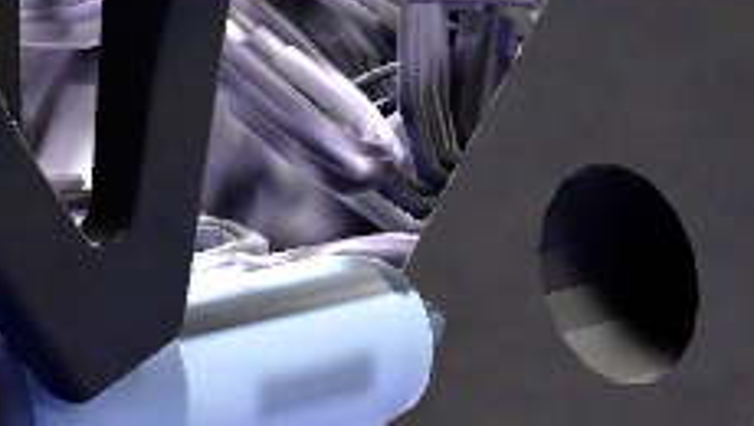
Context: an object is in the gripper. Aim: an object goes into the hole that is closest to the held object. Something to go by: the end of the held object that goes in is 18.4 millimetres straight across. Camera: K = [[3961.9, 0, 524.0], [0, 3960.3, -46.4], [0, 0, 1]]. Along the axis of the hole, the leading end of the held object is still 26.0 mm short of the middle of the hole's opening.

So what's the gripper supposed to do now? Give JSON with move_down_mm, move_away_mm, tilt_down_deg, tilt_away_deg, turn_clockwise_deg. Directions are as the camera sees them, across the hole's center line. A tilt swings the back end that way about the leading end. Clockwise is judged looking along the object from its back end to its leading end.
{"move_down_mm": 0.0, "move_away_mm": -0.5, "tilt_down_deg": 0, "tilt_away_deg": 1, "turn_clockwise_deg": 0}
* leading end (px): (438, 321)
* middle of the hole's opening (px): (617, 274)
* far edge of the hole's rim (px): (543, 293)
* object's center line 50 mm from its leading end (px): (55, 417)
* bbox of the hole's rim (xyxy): [540, 164, 697, 383]
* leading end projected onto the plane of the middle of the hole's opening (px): (614, 274)
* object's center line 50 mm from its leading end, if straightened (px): (52, 422)
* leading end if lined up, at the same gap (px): (441, 320)
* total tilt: 1°
